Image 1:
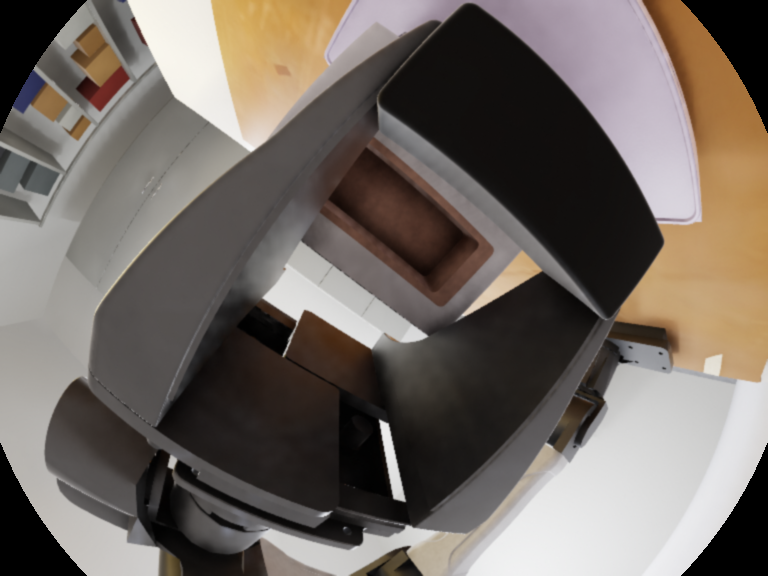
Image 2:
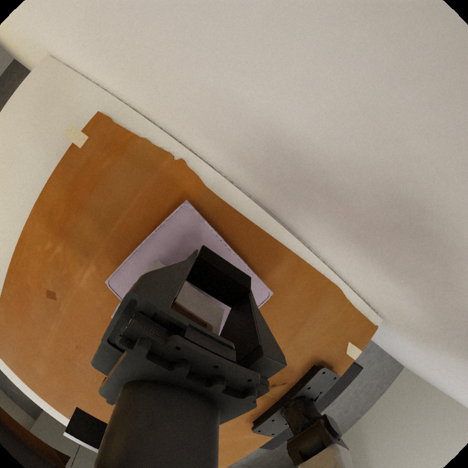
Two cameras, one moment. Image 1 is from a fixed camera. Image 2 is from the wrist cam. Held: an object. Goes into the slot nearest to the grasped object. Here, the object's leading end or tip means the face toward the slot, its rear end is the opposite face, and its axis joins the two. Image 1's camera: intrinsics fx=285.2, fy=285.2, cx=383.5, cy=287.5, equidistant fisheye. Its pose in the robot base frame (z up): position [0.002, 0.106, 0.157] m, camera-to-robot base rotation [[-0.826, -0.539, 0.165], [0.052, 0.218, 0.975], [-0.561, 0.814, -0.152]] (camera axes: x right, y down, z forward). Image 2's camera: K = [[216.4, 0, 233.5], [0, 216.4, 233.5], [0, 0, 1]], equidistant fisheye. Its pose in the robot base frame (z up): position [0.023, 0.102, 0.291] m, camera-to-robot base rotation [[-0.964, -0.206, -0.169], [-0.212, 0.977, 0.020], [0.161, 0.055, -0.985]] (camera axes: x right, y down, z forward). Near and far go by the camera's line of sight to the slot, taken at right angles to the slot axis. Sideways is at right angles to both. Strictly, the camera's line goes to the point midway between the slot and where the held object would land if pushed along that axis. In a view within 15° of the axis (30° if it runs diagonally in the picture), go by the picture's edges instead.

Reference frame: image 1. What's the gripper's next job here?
Tilt the object's rear end 3° right, pivoting on its leading end. Turn it 4° clockwise, as seen from its rear end. Move the object 19.2 mm left and 14.2 mm toward the bottom of the picture. Then slide it straight in.
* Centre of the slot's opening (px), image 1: [396, 215]
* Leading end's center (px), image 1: [501, 170]
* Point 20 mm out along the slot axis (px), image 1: [405, 227]
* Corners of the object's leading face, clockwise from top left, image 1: [434, 59], [589, 213], [543, 272], [375, 130]
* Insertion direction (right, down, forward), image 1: [-0.06, -0.38, 0.92]
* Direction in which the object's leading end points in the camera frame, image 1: [-0.01, -0.40, 0.92]
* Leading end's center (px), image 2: [209, 286]
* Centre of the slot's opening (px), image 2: [179, 317]
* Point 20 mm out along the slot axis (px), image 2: [192, 304]
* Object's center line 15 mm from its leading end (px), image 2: [219, 276]
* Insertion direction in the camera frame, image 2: [-0.63, 0.69, 0.35]
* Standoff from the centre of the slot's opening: 27.1 mm
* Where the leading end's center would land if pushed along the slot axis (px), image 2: [192, 303]
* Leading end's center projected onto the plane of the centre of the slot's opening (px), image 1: [460, 170]
